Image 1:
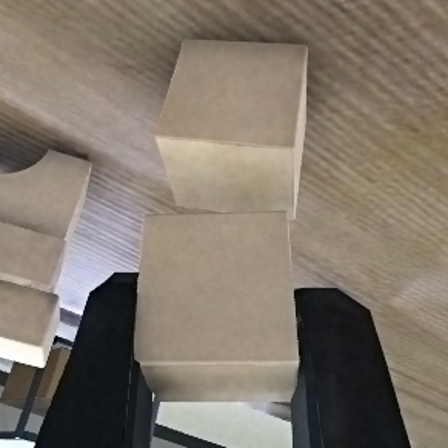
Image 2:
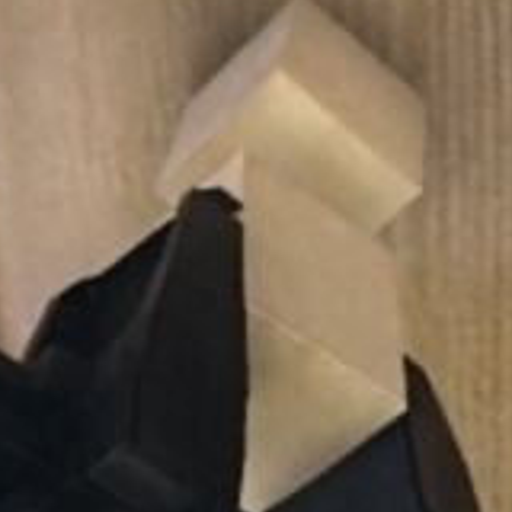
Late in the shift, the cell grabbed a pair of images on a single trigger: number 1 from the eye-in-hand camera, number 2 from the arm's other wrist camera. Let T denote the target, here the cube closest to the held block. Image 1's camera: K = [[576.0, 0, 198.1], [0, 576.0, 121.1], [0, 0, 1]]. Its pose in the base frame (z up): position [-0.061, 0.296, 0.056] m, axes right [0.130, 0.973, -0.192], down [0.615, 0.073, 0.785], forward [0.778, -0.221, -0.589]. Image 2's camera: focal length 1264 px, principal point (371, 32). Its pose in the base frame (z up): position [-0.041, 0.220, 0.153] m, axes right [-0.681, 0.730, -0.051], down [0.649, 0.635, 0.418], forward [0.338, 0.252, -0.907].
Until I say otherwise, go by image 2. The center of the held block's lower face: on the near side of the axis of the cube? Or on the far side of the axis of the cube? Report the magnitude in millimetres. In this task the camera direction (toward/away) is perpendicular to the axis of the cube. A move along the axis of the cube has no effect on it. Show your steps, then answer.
Image 2: leading end at (253, 257), cube at (287, 192)
Image 1: leading end at (220, 241), cube at (228, 182)
Let g be the gap along the axis, d the offset away from image 2's camera, and s the offset to the right in image 2
s ≈ -2.7 mm
In image 2 it looks 10.1 mm out along the axis: 0.54 g + 0.84 d + 0.01 s = 10.1
In image 1 it looks 13.1 mm out along the axis: 0.86 g + 0.38 d - 0.34 s = 13.1
Solving: g = 12.3 mm, d = 4.1 mm
=> 4.1 mm to the far side

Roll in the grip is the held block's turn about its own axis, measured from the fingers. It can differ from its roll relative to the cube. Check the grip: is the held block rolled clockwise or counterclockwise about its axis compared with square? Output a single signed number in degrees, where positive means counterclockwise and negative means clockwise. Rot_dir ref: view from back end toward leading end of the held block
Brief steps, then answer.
Across its leading end, its midline runs from (176, 206) to (326, 305)
Square in the fingers, that would run from (182, 201) to (320, 309)
So it's rolled about 5° counterclockwise
=> 5

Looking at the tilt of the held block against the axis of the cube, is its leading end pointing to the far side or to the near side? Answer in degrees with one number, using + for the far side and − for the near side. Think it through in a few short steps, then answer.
If it were straight, the held block would be seen about 36° from end-on
It's seen about 42° from end-on
Its back end leans 42 - 36 = 6° to the far side, so its leading end points to the near side
=> -6

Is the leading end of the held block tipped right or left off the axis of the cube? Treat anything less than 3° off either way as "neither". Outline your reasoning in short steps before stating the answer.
Leading end at (253, 257)
20 mm back along its center line: (251, 360)
If it were straight, that would be at (233, 346)
The difference has a component of 20.7 px right
At about 7.62 px/mm, that's 20.7 / 7.62 = 2.7 mm
Its back end leans asin(2.7 / 20) = 8° that way, so its leading end points left
=> left

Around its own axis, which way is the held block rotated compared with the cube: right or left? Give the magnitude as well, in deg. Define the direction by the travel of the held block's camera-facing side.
1° right
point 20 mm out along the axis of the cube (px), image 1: (212, 264)
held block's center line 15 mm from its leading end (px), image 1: (220, 309)
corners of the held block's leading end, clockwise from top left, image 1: (142, 211), (287, 207), (286, 266), (165, 269)
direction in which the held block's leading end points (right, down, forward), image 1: [0.03, -0.80, 0.60]
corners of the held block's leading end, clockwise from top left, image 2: (111, 265), (244, 144), (394, 249), (262, 357)
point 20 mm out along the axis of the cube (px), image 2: (270, 269)
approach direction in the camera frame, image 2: [0.05, -0.42, 0.91]
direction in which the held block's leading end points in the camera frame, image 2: [-0.06, -0.53, 0.85]
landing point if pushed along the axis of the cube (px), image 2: (264, 211)
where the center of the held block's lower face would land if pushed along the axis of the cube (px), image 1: (229, 193)
